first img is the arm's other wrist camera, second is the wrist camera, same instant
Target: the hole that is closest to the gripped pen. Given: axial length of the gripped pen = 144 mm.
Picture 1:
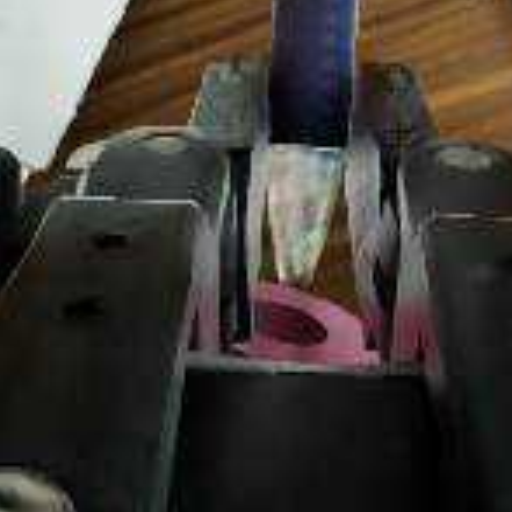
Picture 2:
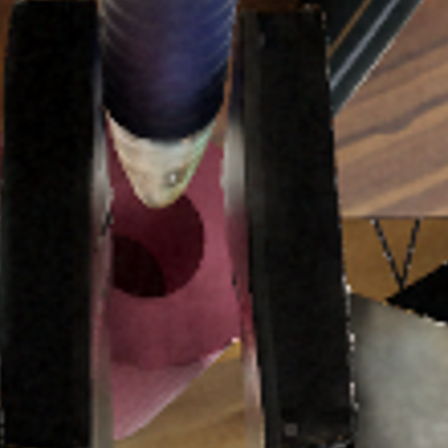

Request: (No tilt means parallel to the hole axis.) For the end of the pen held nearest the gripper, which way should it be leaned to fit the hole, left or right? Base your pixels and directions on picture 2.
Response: right
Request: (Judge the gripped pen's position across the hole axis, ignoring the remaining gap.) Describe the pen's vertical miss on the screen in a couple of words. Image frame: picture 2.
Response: Too far up
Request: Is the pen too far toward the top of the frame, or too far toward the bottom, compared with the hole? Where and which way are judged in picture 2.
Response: Too far toward the top
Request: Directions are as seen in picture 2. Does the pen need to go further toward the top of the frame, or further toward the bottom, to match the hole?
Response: Further toward the bottom
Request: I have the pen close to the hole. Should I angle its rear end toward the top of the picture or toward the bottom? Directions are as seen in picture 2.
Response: Bottom
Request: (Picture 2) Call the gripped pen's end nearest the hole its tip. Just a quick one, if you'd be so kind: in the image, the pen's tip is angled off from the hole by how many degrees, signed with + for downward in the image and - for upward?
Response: +6°
